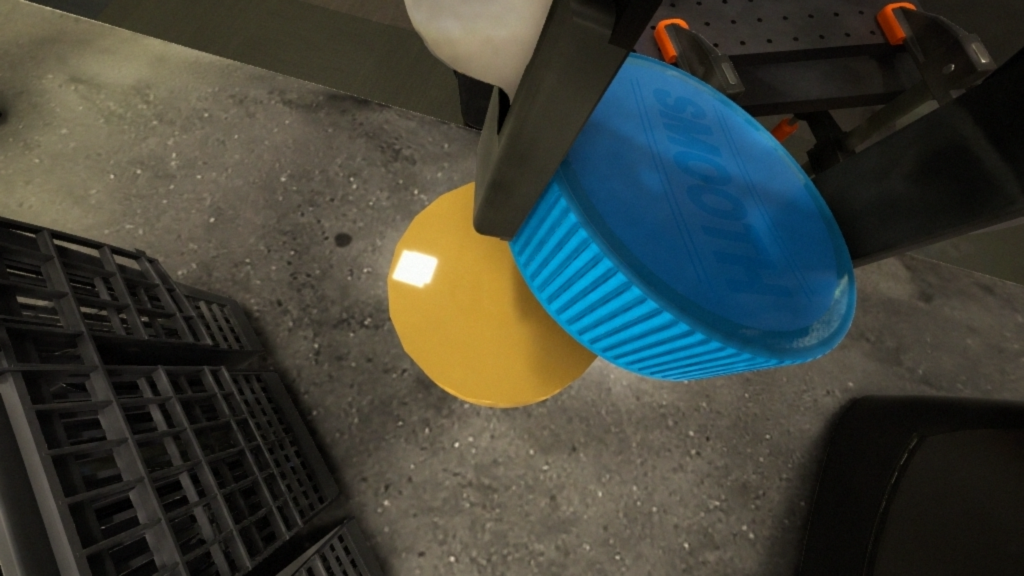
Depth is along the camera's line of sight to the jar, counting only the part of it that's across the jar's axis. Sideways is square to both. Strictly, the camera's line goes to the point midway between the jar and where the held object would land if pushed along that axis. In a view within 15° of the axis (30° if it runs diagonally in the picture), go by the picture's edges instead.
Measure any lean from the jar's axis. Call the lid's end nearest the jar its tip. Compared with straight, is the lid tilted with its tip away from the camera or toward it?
It's tilted with its tip toward the camera.
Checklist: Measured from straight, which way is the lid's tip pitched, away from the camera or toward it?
The tip is pitched 17° toward the camera.
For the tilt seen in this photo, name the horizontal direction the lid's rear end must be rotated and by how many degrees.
Left, 8°
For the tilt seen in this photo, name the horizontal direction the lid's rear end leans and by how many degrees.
Right, 8°
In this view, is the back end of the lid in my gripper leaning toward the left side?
No
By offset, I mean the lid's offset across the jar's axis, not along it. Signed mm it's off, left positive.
-23.4 mm
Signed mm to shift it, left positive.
23.4 mm
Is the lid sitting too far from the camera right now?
Yes
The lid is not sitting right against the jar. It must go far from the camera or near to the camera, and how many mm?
Near to the camera, by 24.6 mm.
